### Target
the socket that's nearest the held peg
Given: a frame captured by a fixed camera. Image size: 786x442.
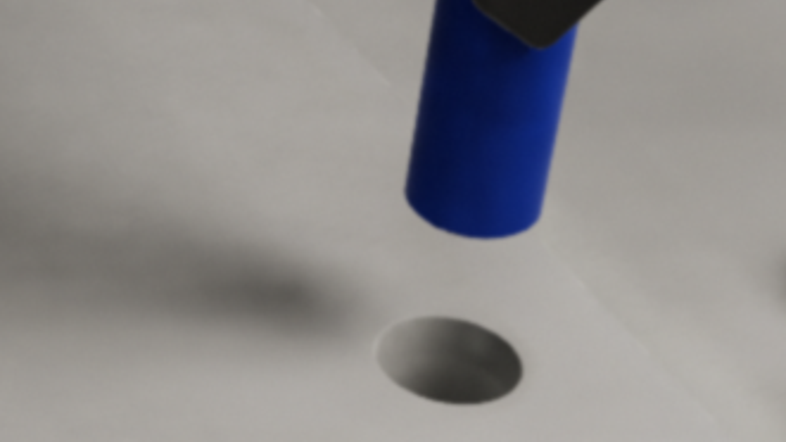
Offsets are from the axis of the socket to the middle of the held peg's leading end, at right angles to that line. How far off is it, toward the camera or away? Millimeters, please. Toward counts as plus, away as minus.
-5.2 mm
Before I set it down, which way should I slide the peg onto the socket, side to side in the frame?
Right
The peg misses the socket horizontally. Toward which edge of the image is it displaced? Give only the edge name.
left
